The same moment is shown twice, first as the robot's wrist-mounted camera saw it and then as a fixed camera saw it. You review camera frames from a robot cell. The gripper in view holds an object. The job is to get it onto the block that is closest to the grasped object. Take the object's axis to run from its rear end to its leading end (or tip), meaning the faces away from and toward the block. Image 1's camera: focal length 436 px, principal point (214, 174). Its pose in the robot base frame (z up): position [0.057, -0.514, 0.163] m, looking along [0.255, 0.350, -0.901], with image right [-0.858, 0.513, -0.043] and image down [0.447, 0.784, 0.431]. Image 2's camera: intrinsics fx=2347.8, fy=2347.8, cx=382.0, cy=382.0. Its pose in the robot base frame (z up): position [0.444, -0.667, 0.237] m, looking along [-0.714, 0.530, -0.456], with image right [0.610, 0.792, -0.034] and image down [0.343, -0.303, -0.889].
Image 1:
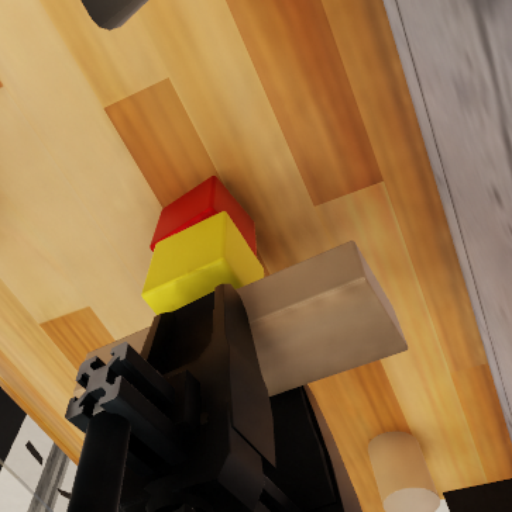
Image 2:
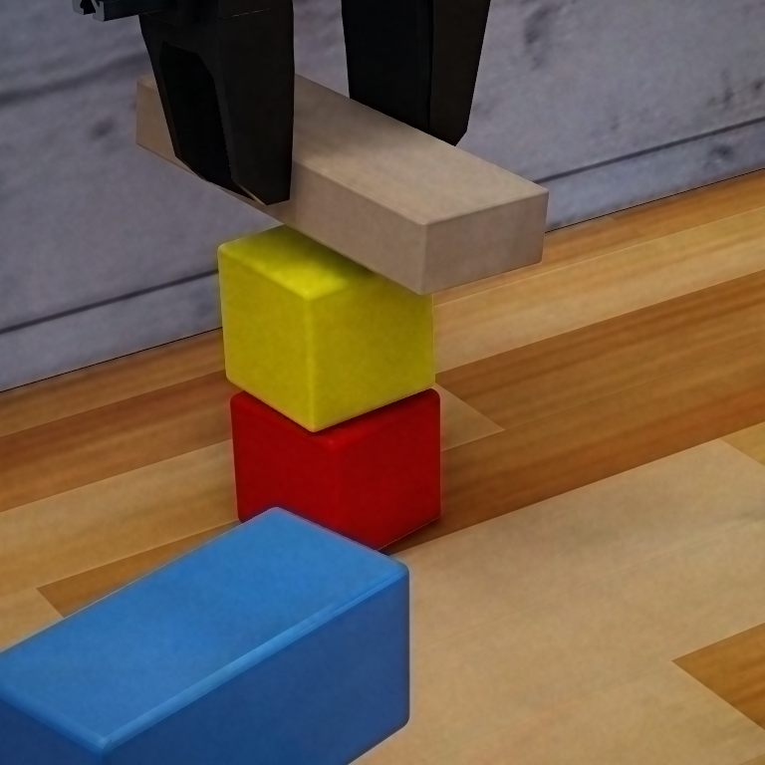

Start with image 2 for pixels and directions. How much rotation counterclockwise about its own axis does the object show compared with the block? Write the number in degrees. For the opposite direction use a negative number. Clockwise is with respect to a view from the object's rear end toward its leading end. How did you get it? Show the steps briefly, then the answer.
Across its leading end, its midline runs from (266, 216) to (388, 186)
Matched to the block, that would run from (265, 216) to (389, 186)
So it's rolled about 1° counterclockwise
Answer: 1
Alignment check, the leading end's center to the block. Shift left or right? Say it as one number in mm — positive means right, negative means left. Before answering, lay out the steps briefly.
Leading end at (328, 201), block at (323, 246)
Gap along the axis ≈ 5.6 mm
Pushed straight on, it lands at (329, 228)
Its miss has a component of 7.1 px right
Scale that way ≈ 5.28 px/mm
Offset = 7.1 / 5.28 = 1.3 mm
Answer: -1.3
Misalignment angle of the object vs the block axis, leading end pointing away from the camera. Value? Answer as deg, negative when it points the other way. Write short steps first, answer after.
If it were straight, the object would be seen about 67° from end-on
It's seen about 68° from end-on
Its rear end leans 68 - 67 = 1° farther from the camera, so its leading end points closer to the camera
Answer: -1
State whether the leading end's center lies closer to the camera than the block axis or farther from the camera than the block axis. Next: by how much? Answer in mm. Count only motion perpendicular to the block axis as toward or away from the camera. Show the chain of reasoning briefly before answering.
Image 2: leading end at (328, 201), block at (323, 246)
Image 1: leading end at (231, 330), block at (204, 311)
Let g be the gap along the axis, d the offset away from image 2's camera, and s the offset to the right in image 2
s ≈ 1.3 mm
In image 2 it looks 8.6 mm out along the axis: 0.92 g + 0.4 d = 8.6
In image 1 it looks 8.6 mm across the axis (right is positive): 1.0 d = 8.6
Solving: g = 5.6 mm, d = 8.6 mm
Answer: farther, 8.6 mm
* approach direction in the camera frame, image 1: [0.04, -0.43, 0.90]
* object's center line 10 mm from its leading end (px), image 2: (330, 151)
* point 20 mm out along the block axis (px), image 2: (318, 147)
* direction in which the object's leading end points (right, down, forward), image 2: [-0.04, 0.90, 0.44]
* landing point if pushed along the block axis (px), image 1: (231, 317)
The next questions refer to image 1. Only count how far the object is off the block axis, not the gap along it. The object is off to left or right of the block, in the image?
Right
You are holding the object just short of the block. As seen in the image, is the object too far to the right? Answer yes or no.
Yes
